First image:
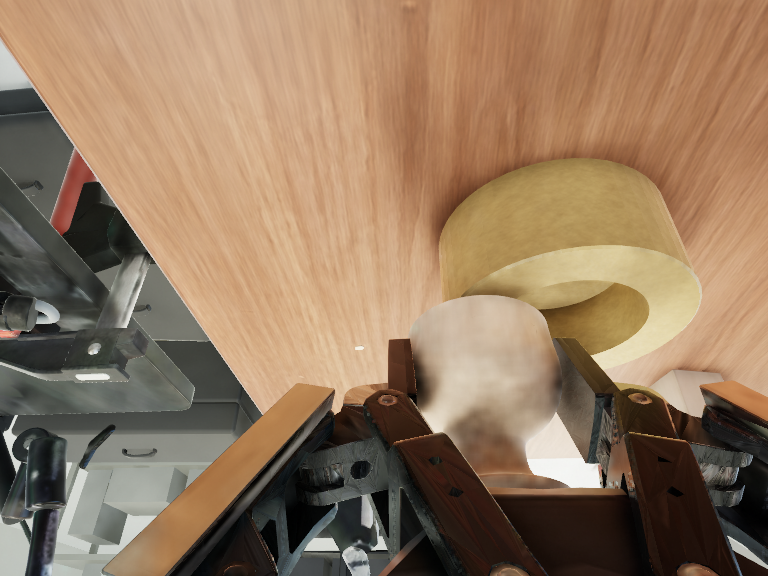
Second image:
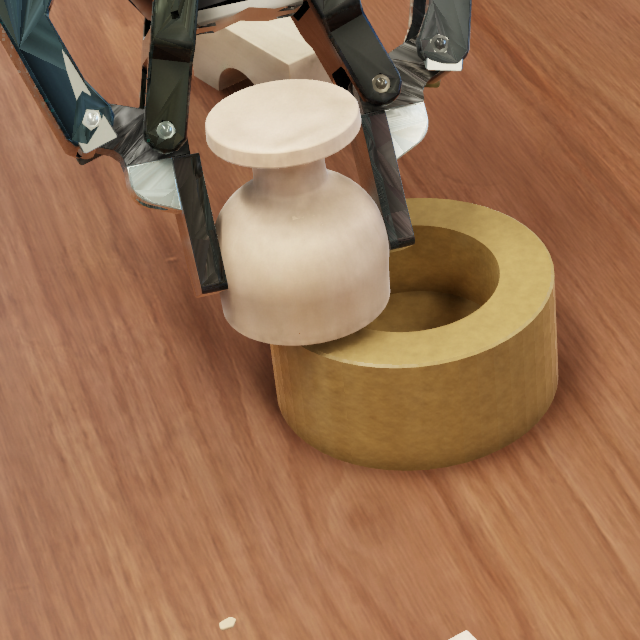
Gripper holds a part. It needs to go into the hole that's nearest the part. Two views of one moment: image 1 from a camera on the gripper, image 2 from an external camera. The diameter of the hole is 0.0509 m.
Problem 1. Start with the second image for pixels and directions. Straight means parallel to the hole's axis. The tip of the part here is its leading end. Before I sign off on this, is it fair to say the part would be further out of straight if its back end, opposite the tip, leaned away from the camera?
Yes
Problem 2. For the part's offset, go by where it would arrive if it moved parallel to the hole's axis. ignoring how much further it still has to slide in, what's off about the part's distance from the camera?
it's too close
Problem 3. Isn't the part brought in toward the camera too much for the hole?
Yes
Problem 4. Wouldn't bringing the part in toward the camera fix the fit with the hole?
No
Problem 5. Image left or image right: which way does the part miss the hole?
Image left
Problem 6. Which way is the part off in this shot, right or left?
It's off to the left.
